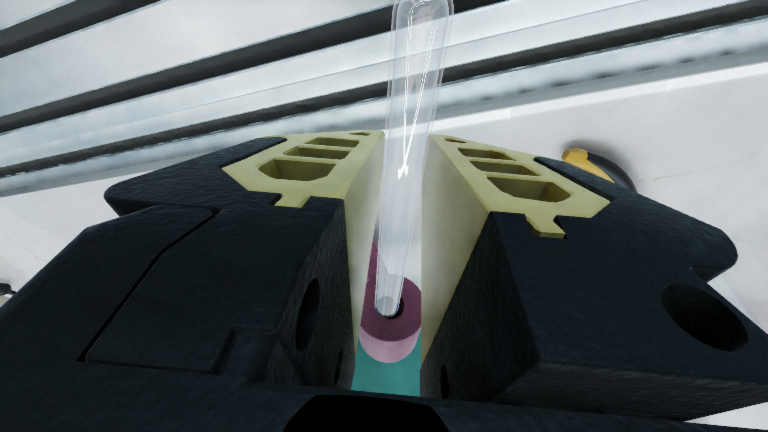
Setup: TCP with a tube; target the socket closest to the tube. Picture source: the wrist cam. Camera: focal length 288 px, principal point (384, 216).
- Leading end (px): (386, 305)
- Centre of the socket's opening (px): (390, 304)
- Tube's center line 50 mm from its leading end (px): (392, 256)
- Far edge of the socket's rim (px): (391, 291)
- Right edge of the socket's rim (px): (404, 306)
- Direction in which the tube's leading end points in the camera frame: [-0.05, 0.67, 0.74]
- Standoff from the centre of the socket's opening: 0.002 m
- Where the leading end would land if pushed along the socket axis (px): (386, 307)
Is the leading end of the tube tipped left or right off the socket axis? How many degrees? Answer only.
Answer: Left, 1.5°
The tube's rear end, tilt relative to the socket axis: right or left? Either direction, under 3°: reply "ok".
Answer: ok
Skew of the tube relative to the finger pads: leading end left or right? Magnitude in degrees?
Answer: Left, 0.2°
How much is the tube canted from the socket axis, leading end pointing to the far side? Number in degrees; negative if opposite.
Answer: -2.2
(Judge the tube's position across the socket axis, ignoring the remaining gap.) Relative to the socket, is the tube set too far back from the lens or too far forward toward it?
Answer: Too far forward toward the lens, 1 mm.
